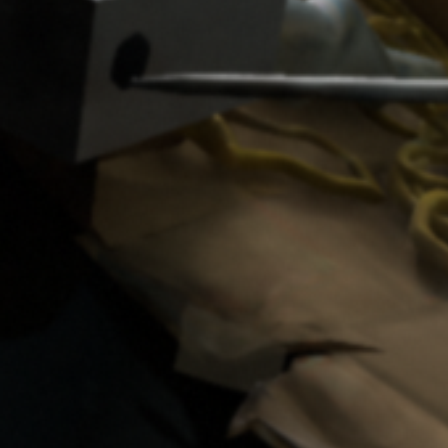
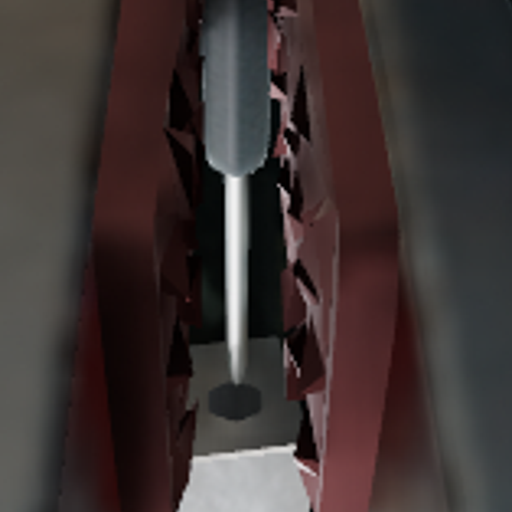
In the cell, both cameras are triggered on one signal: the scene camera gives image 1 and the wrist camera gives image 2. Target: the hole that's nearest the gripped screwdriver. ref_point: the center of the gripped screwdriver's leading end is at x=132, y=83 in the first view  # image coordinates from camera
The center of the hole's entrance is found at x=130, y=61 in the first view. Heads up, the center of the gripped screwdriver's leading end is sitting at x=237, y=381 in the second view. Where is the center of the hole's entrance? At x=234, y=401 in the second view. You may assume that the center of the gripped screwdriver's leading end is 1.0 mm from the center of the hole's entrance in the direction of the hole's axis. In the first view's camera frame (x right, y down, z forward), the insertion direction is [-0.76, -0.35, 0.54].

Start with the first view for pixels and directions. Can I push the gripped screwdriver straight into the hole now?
No. Tilt the gripped screwdriver's rear end 17.1° toward the bottom of the picture and 4.4° further from the camera, pivoting on its leading end. Move the gripped screwdriver 1.7 mm toward the top of the picture. Then guide it straight in.
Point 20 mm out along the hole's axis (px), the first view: x=313, y=138
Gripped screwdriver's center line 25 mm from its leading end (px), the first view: x=383, y=90
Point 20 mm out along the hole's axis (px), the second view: x=234, y=227
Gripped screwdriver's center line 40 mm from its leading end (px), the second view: x=235, y=84
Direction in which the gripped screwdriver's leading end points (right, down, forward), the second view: [0.01, 0.72, 0.69]
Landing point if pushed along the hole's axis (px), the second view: x=237, y=388
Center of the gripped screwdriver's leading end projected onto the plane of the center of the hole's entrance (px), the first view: x=124, y=79

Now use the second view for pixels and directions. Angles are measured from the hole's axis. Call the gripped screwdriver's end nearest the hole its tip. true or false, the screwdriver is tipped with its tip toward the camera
false

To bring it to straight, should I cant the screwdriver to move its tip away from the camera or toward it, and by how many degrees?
Tip toward the camera, 17.6°
